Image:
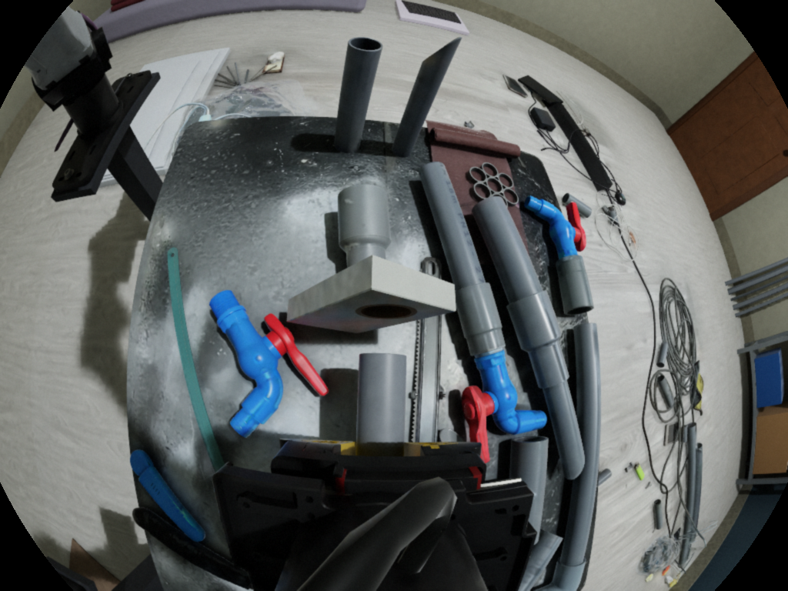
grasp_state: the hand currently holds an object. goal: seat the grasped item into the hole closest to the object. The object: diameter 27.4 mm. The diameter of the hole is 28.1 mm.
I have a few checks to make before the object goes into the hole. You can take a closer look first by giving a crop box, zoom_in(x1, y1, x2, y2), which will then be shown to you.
zoom_in(210, 230, 470, 490)
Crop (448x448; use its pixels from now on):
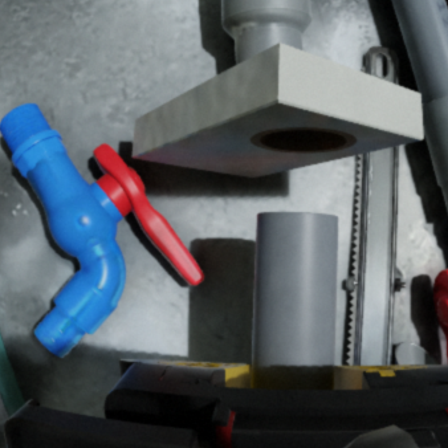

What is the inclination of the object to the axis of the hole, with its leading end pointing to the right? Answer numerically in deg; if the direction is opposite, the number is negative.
+2

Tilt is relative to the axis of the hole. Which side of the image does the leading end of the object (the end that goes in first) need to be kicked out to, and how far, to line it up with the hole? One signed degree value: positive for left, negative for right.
2°

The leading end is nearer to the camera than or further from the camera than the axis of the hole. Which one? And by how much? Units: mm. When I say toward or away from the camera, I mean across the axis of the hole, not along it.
Further, 12.6 mm

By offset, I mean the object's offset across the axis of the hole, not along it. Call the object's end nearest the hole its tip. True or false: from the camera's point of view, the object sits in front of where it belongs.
False

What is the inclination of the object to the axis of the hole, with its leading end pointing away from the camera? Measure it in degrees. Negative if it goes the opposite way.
-1

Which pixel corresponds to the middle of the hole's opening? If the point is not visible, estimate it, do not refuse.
(303, 141)

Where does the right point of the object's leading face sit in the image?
(338, 216)

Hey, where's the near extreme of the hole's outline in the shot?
(303, 130)

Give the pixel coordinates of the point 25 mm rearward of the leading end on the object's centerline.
(295, 289)

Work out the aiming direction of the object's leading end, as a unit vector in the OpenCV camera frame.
[0.03, -0.96, 0.28]

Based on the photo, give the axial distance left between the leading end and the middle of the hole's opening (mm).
22.5 mm

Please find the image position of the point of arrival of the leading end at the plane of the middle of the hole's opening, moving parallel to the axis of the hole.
(298, 150)

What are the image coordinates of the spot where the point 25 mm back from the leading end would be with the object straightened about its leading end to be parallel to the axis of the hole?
(297, 289)
